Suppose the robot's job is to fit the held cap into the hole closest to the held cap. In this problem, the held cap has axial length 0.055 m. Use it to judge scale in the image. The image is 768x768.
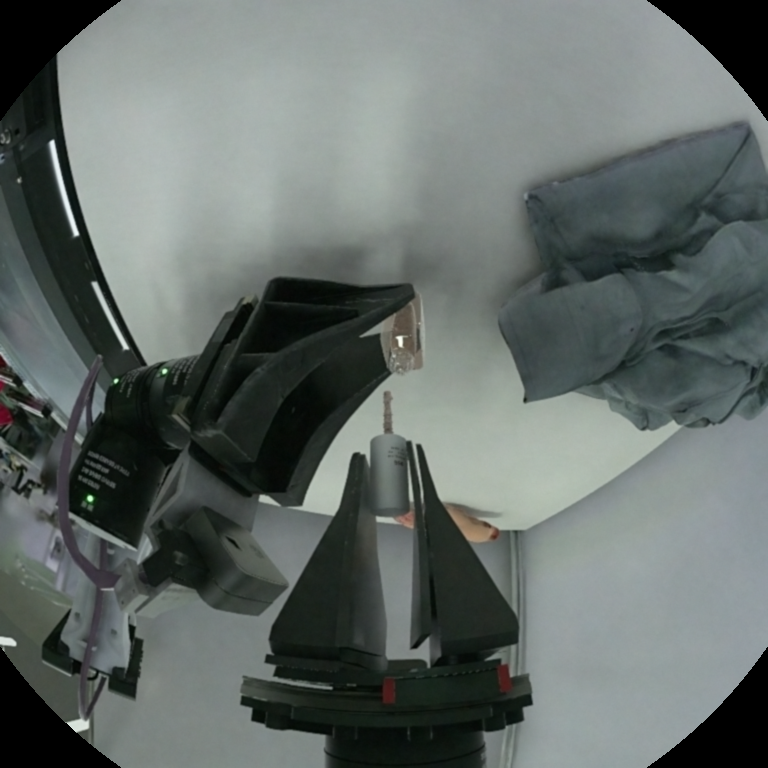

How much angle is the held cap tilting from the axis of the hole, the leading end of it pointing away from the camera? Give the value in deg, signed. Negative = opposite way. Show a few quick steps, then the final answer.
Leading end at [387, 391]
50 mm back along its center line: [389, 501]
If it were straight, that would be at [376, 500]
The difference has a component of 0.9 px farther from the camera
At about 0.85 px/mm, that's 0.9 / 0.85 = 1.1 mm
Its tail end leans asin(1.1 / 50) = 1° that way, so its leading end points closer to the camera
Answer: -1
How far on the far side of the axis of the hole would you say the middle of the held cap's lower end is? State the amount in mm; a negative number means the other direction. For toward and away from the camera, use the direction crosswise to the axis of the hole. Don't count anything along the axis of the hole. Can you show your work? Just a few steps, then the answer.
Leading end at [387, 391], hole at [401, 369]
Gap along the axis ≈ 15.3 mm
Pushed straight in, it lands at [389, 366]
Its miss has a component of 2.8 px closer to the camera
Scale that way ≈ 1.41 px/mm
Offset = 2.8 / 1.41 = 2.0 mm
Answer: -2.0
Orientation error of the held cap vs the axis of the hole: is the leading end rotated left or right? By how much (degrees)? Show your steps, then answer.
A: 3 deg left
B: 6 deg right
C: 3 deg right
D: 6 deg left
Leading end at [387, 391]
50 mm back along its center line: [389, 501]
If it were straight, that would be at [376, 500]
The difference has a component of 13.2 px right
At about 2.77 px/mm, that's 13.2 / 2.77 = 4.8 mm
Its tail end leans asin(4.8 / 50) = 6° that way, so its leading end points left
Answer: D
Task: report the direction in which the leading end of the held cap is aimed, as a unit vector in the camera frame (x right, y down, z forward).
[-0.01, -0.79, 0.62]
